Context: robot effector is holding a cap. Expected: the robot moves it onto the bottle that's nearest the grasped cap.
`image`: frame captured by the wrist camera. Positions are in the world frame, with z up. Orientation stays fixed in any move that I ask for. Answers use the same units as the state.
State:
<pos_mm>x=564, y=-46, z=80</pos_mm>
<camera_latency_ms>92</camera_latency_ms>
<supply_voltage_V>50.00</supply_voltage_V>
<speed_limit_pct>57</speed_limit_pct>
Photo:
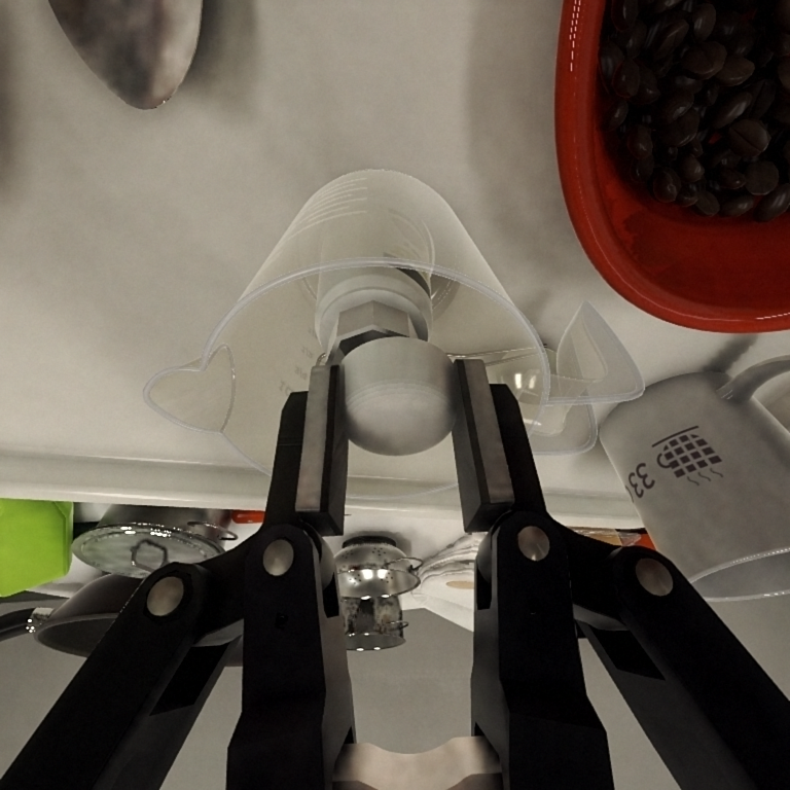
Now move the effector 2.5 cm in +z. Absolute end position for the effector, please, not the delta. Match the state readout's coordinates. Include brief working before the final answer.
Now at x=564, y=-46, z=80
Move by x=0, y=0, z=25
x: 564 + 0 = 564
y: -46 + 0 = -46
z: 80 + 25 = 105
So: x=564, y=-46, z=105
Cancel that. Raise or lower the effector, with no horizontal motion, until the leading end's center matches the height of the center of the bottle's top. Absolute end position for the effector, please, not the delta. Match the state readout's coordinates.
x=564, y=-46, z=75
